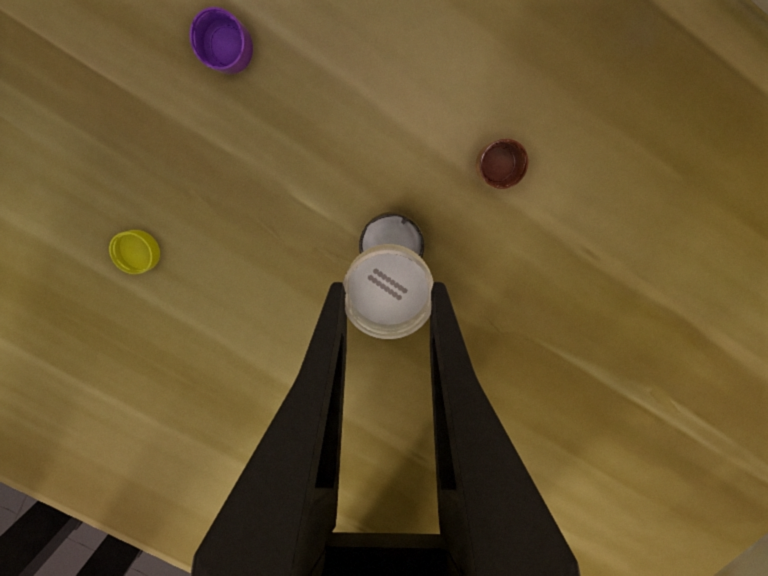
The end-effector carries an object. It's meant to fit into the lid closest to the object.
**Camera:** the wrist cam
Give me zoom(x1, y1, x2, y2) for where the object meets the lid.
zoom(260, 100, 510, 350)
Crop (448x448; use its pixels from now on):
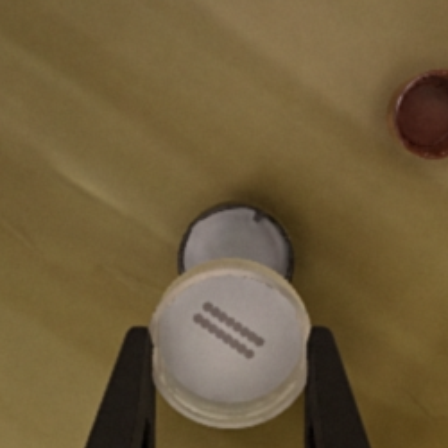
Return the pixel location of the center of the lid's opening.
(235, 263)
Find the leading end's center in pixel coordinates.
(230, 333)
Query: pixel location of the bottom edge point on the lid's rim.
(235, 317)
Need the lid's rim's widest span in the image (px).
111
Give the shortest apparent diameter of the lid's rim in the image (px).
109
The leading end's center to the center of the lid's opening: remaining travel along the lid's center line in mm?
Unclear from nearly end-on: roughly 119 to 147 mm. A look from the side would help.
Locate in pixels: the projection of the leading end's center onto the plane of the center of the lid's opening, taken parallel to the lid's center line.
(239, 227)
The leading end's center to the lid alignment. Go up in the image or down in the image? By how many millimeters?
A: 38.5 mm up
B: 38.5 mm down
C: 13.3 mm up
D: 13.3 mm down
D
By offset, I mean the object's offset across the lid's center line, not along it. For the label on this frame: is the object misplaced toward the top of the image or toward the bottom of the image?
Top
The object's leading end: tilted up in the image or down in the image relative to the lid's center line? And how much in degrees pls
0 degrees
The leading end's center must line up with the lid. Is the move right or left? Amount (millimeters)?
1.3 mm left
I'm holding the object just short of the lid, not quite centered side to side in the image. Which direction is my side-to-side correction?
Leftward.
